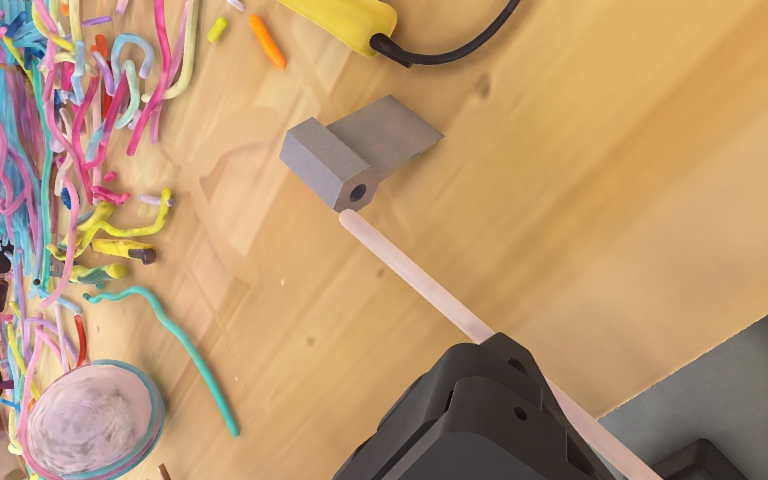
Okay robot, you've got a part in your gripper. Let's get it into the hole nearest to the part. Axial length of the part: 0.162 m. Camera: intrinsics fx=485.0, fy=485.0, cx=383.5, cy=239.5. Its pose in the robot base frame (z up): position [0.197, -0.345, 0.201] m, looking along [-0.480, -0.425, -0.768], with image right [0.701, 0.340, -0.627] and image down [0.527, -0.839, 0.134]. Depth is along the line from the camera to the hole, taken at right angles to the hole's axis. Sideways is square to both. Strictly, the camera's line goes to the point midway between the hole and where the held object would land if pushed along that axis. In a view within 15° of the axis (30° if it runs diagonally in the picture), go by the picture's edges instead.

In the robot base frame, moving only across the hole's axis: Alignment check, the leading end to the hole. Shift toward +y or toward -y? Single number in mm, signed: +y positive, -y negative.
6
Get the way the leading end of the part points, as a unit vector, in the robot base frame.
[-0.97, 0.18, 0.18]
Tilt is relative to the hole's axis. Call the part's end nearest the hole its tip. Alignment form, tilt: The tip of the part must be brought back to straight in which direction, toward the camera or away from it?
The tip must be brought back 11° away from the camera.
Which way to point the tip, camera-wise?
Away from the camera.
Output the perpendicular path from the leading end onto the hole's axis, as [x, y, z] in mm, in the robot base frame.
[0.7, 6.2, -10.2]
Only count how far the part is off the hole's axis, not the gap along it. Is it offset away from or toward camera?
Toward
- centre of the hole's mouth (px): (358, 193)
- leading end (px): (342, 212)
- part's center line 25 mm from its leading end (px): (386, 251)
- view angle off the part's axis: 70 degrees
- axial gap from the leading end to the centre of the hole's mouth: 4 mm
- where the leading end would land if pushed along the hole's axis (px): (335, 206)
